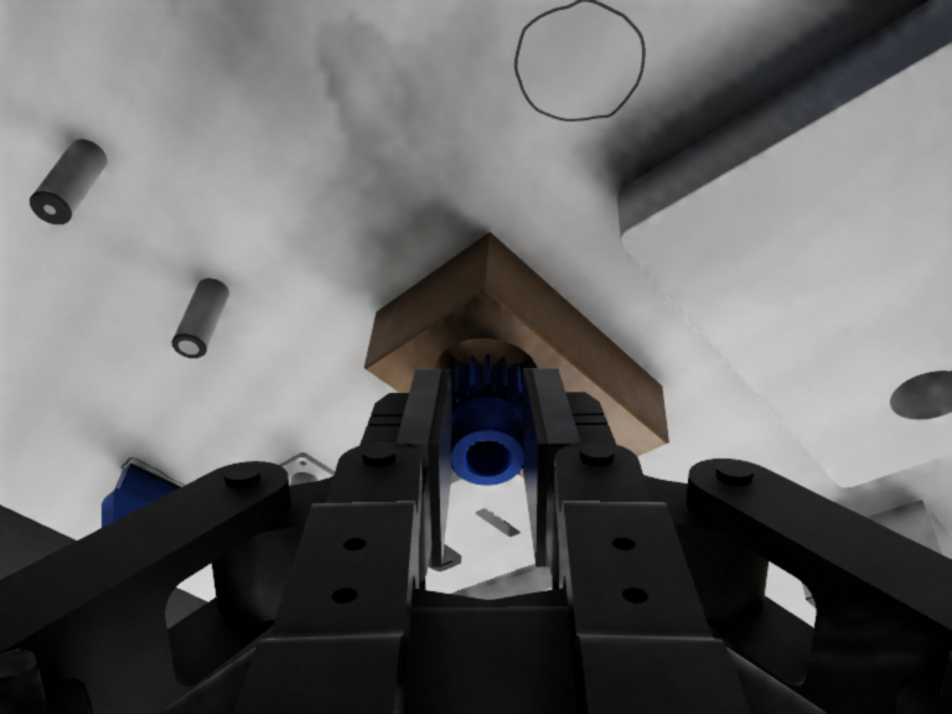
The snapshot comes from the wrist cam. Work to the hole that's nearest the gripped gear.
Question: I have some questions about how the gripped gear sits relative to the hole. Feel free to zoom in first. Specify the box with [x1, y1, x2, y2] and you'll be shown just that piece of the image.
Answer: [340, 290, 570, 520]
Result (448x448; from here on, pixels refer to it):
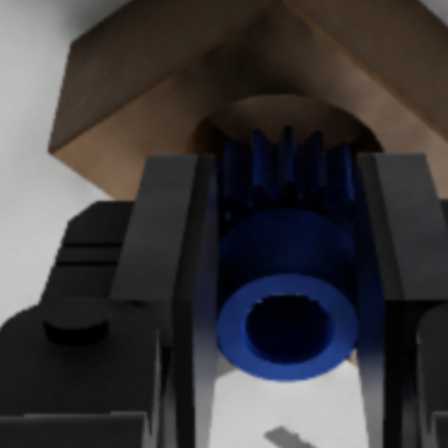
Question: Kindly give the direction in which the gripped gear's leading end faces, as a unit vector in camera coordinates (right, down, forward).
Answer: [-0.01, -0.56, 0.83]
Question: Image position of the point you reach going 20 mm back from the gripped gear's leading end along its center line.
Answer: [287, 326]
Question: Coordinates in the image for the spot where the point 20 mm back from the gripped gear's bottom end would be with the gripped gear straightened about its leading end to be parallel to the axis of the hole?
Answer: [272, 355]
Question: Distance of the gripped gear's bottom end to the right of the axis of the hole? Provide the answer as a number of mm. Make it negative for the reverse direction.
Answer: +0.2
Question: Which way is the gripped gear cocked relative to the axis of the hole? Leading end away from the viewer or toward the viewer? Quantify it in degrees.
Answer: away, 13°
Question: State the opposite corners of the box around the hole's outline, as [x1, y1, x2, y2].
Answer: [185, 94, 386, 231]
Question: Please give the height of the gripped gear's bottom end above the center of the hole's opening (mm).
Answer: 5.8 mm
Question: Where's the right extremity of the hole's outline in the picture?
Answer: [386, 174]
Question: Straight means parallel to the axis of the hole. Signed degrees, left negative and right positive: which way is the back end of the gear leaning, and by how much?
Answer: +4°
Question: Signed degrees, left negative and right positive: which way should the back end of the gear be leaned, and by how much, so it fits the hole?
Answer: -4°
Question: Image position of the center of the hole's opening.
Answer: [285, 166]
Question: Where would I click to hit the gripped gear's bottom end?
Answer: [283, 207]
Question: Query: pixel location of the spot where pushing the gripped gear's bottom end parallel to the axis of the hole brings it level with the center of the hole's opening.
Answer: [286, 169]
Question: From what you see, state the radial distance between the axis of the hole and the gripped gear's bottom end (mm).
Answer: 0.6 mm
